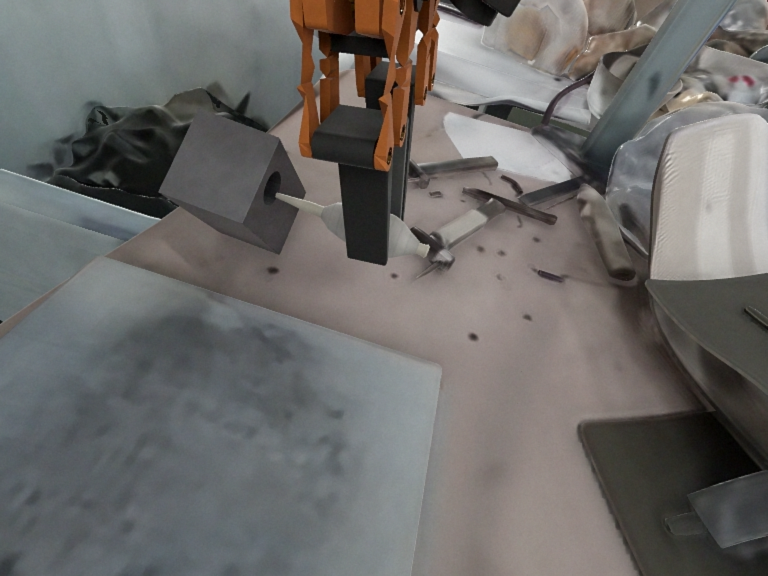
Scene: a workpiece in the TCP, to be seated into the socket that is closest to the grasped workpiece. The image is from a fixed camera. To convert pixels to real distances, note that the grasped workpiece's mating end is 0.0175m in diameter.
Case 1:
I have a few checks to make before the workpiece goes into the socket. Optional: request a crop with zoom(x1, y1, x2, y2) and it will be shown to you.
zoom(230, 130, 340, 240)
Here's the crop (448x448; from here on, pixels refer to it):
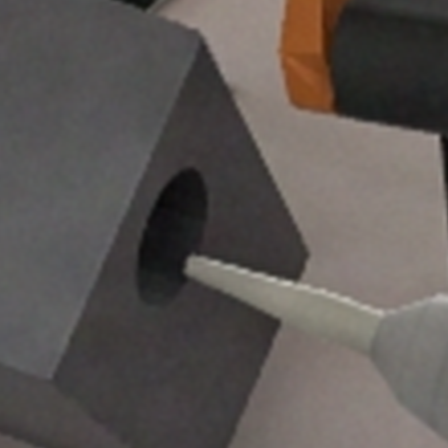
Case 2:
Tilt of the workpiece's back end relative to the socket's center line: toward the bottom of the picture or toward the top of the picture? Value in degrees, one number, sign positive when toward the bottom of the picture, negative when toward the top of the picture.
0
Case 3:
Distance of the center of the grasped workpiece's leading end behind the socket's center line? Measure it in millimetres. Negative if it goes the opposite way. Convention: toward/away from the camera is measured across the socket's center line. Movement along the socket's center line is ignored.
2.0
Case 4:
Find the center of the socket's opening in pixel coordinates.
x=172, y=240
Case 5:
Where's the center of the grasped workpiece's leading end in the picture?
x=189, y=264
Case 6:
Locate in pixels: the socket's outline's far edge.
x=199, y=251
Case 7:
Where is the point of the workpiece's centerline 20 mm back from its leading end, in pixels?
x=325, y=315
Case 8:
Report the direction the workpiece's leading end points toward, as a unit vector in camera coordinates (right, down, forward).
[-0.93, -0.35, 0.02]
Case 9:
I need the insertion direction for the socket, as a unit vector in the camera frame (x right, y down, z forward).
[-0.94, -0.35, 0.03]
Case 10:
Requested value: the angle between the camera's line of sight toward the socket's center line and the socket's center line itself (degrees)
68
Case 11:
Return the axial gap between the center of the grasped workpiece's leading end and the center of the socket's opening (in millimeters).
2.5
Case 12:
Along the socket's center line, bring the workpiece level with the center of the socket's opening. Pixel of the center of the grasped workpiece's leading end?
x=173, y=258
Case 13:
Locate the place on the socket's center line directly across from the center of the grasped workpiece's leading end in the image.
x=189, y=247
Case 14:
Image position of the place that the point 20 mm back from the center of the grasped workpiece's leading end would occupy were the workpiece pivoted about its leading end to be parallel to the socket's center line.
x=325, y=315
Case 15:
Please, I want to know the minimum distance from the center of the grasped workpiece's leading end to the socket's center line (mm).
3.0
